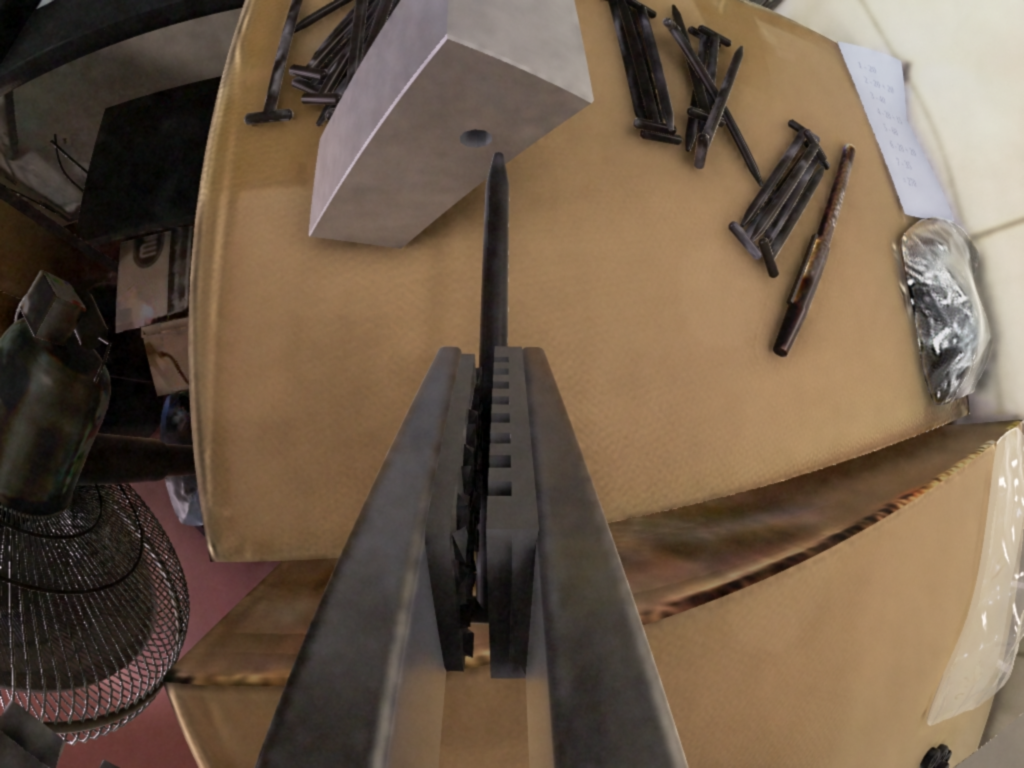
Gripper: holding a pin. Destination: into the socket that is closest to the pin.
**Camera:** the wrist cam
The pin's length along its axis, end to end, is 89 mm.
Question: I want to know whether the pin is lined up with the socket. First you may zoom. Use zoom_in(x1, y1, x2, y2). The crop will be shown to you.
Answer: zoom_in(410, 50, 620, 260)
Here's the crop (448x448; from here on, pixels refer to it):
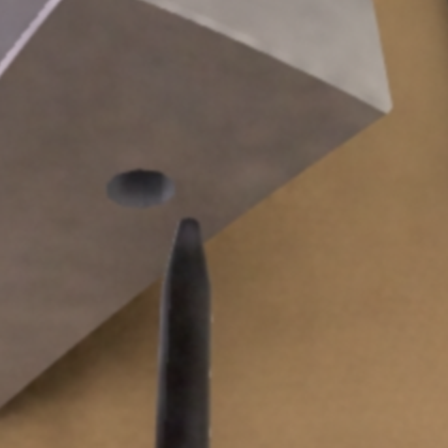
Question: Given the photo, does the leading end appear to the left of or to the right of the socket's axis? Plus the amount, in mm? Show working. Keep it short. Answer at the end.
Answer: Leading end at (189,220), socket at (140,189)
Gap along the axis ≈ 3.7 mm
Pushed straight in, it lands at (187,190)
Its miss has a component of 47.1 px to the right
Scale that way ≈ 10.16 px/mm
Offset = 47.1 / 10.16 = 4.6 mm
Final answer: Right, 4.6 mm
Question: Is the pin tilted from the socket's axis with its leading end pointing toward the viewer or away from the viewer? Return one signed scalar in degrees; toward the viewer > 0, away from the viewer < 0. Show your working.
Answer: Leading end at (189,220)
20 mm back along its center line: (184,392)
If it were straight, that would be at (197,403)
The difference has a component of 10.2 px toward the viewer
At about 4.32 px/mm, that's 10.2 / 4.32 = 2.4 mm
Its rear end leans asin(2.4 / 20) = 7° that way, so its leading end points away from the viewer
Final answer: -7
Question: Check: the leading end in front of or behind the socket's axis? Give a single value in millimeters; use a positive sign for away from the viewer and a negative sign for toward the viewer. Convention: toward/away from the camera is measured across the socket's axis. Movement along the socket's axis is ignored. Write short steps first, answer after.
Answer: Leading end at (189,220), socket at (140,189)
Gap along the axis ≈ 3.7 mm
Pushed straight in, it lands at (187,190)
Its miss has a component of 2.8 px away from the viewer
Scale that way ≈ 5.58 px/mm
Offset = 2.8 / 5.58 = 0.5 mm
Final answer: 0.5
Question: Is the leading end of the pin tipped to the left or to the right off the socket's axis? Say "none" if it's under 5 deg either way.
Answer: none
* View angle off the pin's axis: 50 deg
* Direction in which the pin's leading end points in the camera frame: [0.01, -0.98, 0.20]
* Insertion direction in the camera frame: [-0.05, -1.00, 0.08]
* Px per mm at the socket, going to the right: 10.2
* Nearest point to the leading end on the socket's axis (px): (141,219)
